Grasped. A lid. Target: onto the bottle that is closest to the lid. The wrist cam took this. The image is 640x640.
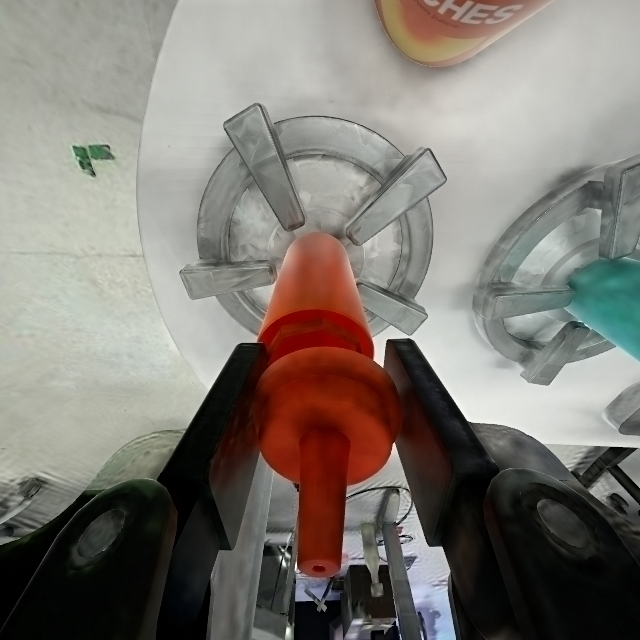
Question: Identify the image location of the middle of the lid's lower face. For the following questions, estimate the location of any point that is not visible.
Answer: (325, 405)

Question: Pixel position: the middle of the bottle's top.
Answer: (314, 368)

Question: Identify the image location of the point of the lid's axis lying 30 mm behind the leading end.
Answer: (325, 561)

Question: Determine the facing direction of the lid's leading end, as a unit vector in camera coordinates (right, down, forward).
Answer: [0.02, -0.42, 0.91]

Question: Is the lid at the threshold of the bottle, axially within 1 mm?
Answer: No

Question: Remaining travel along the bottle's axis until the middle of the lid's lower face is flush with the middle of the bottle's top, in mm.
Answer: 12 mm

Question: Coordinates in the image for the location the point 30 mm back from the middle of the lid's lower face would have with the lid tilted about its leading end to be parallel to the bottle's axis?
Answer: (333, 571)

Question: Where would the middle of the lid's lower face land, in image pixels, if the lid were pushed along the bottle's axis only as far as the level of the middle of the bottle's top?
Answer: (324, 372)

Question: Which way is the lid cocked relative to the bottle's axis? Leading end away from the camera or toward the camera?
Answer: Away

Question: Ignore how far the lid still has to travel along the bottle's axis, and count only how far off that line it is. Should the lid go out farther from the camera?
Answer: No

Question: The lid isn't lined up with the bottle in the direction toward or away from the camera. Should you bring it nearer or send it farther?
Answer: Nearer
